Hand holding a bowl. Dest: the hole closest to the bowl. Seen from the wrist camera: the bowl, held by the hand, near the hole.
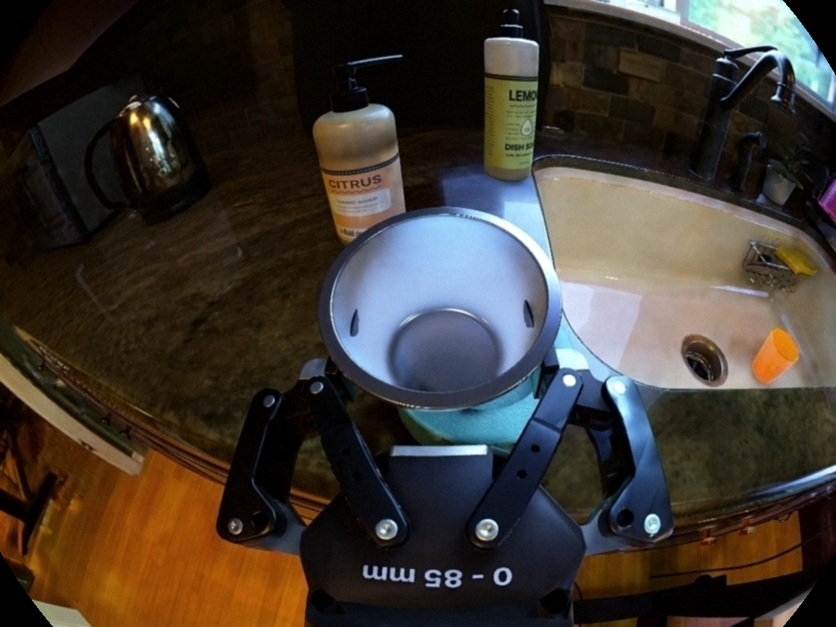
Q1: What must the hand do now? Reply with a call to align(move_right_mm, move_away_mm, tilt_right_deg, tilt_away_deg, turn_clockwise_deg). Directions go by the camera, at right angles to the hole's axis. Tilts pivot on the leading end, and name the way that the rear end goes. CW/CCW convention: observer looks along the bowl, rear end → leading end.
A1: align(20.4, 7.4, 1, 10, 0)
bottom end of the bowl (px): (444, 355)
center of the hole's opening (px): (483, 353)
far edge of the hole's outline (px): (484, 307)
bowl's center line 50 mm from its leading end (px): (439, 298)
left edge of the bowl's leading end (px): (388, 352)
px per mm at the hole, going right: 1.9
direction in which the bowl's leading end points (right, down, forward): [0.11, 0.54, 0.83]
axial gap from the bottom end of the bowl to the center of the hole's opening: 6.6 mm
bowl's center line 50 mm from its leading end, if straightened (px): (442, 282)
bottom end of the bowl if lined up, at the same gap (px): (484, 346)
